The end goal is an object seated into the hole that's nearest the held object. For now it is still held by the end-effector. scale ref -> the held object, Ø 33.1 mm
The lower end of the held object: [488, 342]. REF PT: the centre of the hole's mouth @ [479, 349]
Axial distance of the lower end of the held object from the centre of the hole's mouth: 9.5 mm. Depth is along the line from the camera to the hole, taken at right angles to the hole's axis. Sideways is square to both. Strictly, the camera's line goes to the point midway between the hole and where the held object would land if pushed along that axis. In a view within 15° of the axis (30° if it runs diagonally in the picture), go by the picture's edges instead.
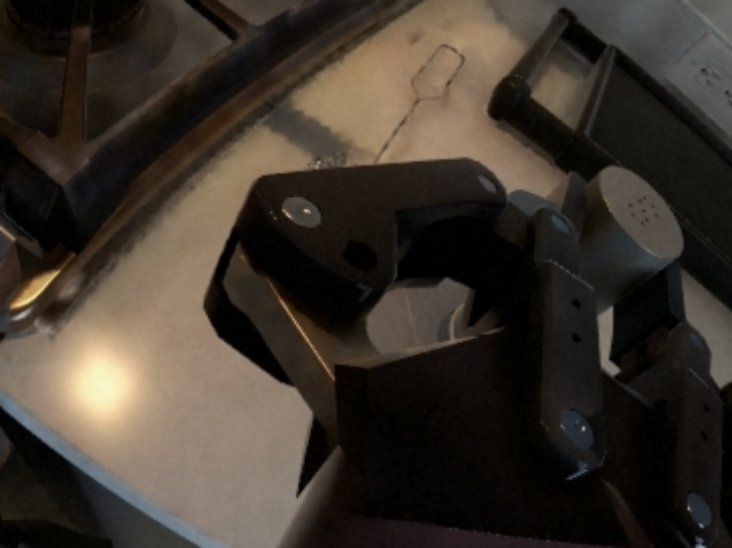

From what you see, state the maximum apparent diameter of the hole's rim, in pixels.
94 px
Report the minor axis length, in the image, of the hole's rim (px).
70 px
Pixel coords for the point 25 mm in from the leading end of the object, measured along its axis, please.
[528, 308]
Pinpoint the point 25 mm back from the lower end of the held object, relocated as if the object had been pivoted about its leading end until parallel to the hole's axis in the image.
[527, 308]
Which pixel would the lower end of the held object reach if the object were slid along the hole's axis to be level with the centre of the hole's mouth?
[475, 353]
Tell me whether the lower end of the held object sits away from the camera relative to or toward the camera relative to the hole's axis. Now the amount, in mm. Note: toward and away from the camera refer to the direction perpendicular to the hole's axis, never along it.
toward, 3 mm
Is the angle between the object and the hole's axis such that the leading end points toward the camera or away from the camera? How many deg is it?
toward, 0.9°
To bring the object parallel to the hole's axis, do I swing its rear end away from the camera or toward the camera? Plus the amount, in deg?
toward, 0.9°
